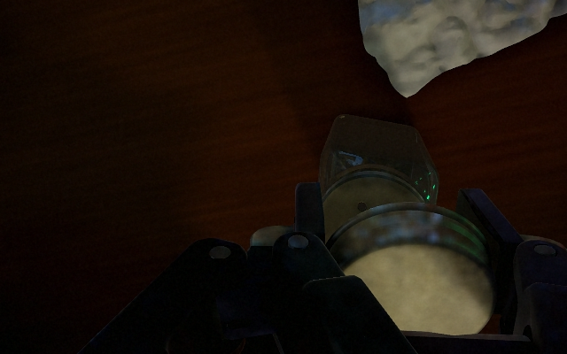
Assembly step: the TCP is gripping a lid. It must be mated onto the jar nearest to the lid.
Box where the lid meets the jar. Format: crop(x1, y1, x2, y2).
crop(217, 4, 567, 354)
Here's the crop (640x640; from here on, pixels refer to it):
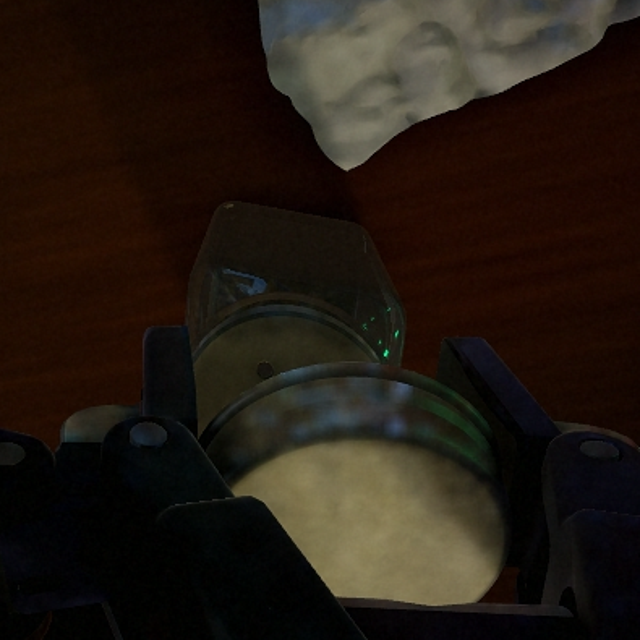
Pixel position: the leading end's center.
(342, 484)
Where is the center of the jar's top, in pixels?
(286, 426)
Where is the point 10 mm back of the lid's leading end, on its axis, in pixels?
(354, 538)
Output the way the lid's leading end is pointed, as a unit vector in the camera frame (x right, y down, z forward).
[0.02, -0.60, 0.80]
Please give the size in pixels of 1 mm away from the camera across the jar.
5.2
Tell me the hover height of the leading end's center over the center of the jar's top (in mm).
36 mm
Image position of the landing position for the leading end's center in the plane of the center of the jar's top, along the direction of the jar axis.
(324, 405)
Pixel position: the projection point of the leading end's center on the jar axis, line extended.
(295, 508)
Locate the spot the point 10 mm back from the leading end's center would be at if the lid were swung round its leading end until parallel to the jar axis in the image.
(349, 513)
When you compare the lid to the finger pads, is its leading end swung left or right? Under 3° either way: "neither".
neither
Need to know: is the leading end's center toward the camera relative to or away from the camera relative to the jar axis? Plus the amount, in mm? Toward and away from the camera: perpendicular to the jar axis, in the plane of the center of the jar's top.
toward, 3 mm
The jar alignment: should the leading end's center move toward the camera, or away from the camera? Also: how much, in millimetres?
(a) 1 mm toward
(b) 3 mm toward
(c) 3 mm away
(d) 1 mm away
c
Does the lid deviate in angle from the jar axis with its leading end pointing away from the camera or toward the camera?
toward
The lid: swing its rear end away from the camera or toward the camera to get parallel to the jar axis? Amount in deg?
toward, 24°
